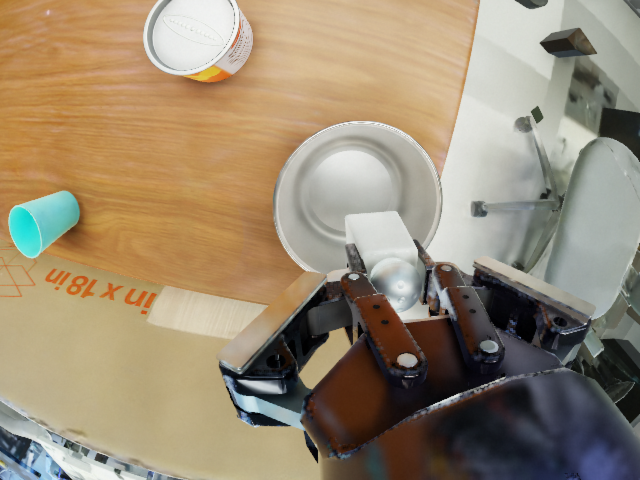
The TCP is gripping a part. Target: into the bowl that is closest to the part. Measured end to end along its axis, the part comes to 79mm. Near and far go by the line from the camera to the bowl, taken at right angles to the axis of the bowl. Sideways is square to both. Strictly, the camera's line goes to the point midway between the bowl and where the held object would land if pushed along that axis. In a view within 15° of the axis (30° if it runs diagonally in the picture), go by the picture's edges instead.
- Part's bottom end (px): (372, 237)
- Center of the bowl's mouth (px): (361, 210)
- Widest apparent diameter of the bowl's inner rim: 165 px
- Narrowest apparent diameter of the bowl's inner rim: 156 px
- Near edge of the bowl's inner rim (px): (318, 135)
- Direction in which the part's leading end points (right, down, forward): [-0.01, -0.36, 0.93]
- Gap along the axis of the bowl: 6.7 mm
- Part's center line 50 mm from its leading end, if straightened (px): (390, 273)
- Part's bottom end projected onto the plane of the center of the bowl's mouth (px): (370, 233)
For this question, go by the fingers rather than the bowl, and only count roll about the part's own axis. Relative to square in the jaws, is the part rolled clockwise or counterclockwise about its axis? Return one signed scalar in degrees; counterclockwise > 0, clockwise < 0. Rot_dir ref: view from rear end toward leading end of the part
1
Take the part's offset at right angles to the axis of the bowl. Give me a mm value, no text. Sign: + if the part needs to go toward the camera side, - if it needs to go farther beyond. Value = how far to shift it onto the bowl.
18.5
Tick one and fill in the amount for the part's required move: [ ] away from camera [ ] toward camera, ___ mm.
Toward camera, 18.5 mm
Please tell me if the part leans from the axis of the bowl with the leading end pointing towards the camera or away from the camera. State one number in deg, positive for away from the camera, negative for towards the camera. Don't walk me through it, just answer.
2
